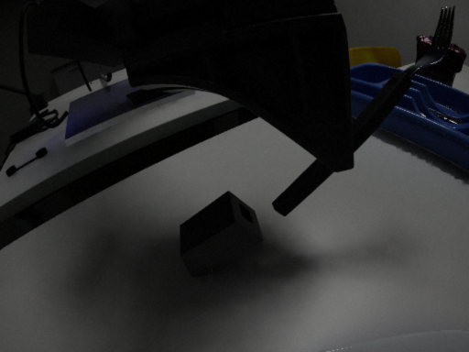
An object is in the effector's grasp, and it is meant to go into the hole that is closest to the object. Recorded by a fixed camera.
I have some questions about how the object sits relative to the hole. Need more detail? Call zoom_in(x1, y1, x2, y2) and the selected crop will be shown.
zoom_in(210, 160, 320, 270)
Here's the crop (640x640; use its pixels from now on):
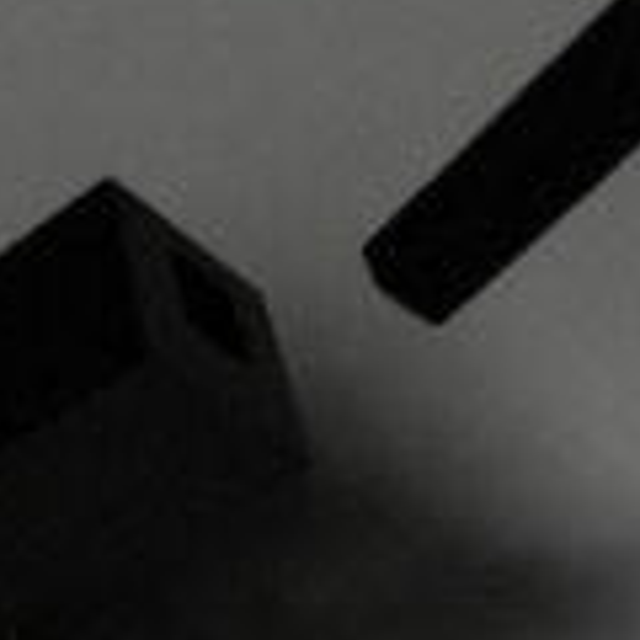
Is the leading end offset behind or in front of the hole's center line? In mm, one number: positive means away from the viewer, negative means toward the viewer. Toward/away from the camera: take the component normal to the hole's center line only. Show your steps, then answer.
Leading end at [396, 292], hole at [211, 307]
Gap along the axis ≈ 16.8 mm
Pushed straight in, it lands at [267, 375]
Its miss has a component of 10.4 px away from the viewer
Scale that way ≈ 3.31 px/mm
Offset = 10.4 / 3.31 = 3.1 mm
So: +3.1
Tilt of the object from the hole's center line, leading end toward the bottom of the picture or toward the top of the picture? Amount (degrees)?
10° down
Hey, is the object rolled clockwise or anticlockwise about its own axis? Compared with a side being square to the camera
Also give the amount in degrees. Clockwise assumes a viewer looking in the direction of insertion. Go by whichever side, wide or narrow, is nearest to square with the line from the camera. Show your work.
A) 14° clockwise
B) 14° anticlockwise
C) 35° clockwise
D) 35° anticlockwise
Across its leading end, its midline runs from [364, 267] to [428, 316]
Square to the camera, that would run from [363, 257] to [429, 328]
So it's rolled about 35° anticlockwise
So: D
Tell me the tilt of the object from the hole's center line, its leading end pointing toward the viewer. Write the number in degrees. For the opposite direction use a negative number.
0
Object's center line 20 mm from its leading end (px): [537, 159]
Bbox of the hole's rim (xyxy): [170, 251, 250, 363]
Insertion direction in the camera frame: [-0.76, 0.57, 0.31]
